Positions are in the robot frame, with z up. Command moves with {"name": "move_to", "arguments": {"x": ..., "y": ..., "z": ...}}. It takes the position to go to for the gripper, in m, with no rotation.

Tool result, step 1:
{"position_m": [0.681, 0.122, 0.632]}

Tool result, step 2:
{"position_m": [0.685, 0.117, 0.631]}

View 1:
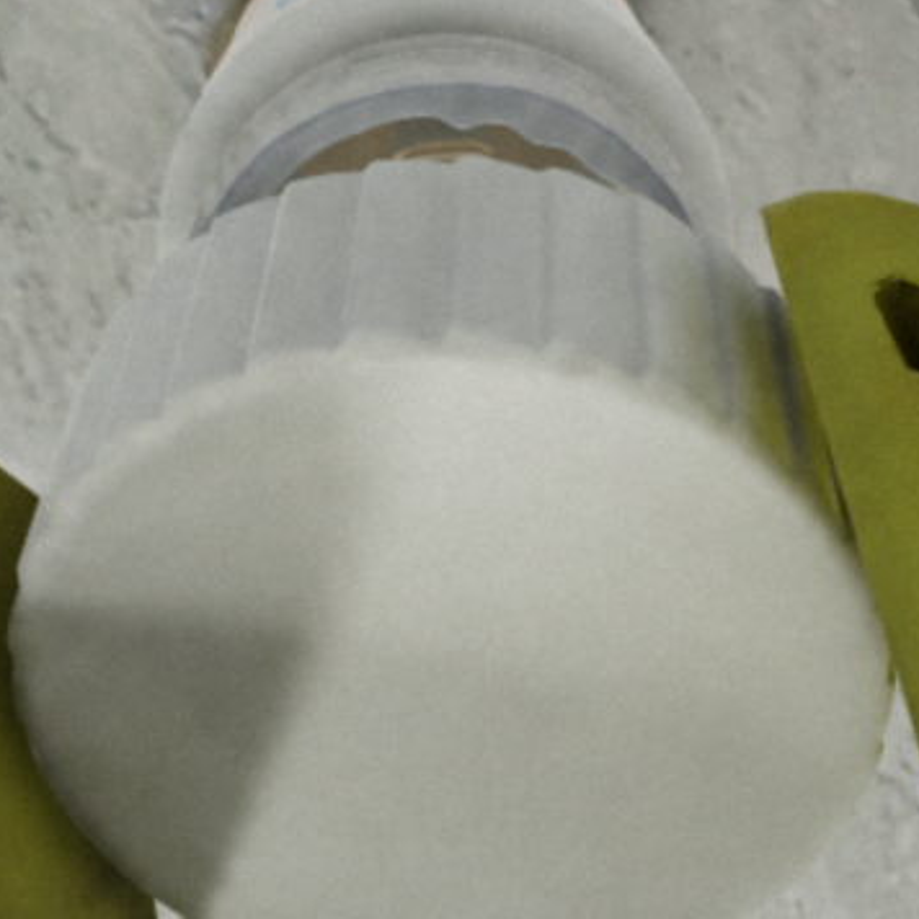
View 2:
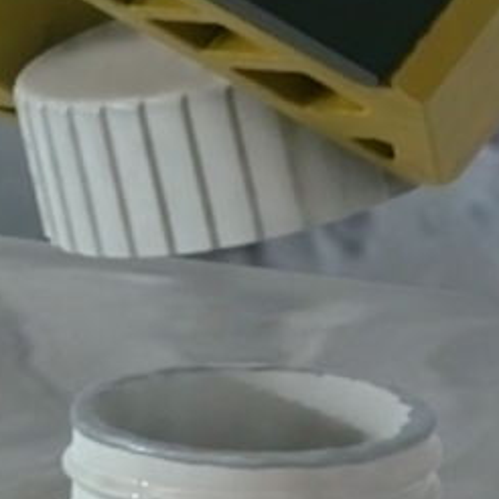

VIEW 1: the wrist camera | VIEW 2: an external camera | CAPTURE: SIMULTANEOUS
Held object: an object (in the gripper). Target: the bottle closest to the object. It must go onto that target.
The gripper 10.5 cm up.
{"name": "move_to", "arguments": {"x": 0.685, "y": 0.117, "z": 0.736}}
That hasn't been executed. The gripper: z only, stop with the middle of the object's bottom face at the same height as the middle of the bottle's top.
{"name": "move_to", "arguments": {"x": 0.685, "y": 0.117, "z": 0.609}}
